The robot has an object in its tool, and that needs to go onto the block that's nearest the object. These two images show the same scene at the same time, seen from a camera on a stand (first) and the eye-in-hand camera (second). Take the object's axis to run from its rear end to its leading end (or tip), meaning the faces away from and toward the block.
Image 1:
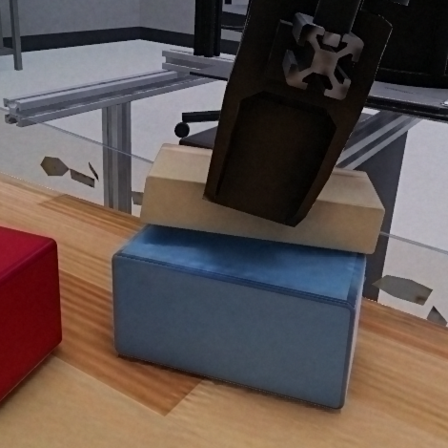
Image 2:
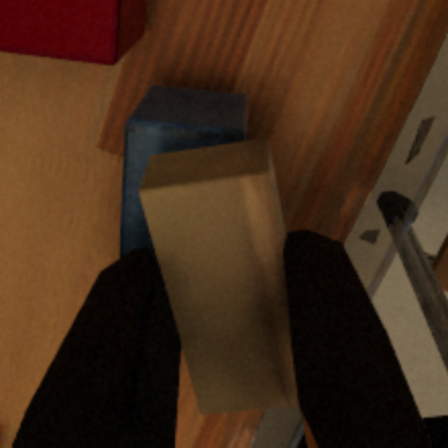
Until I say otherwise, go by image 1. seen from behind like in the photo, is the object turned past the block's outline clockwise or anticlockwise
anticlockwise
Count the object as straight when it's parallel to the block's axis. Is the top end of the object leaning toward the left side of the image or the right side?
Right side
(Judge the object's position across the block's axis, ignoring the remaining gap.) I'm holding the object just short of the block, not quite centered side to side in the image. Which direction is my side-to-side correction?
Leftward.
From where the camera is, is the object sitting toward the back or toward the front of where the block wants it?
back
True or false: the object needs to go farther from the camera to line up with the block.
False
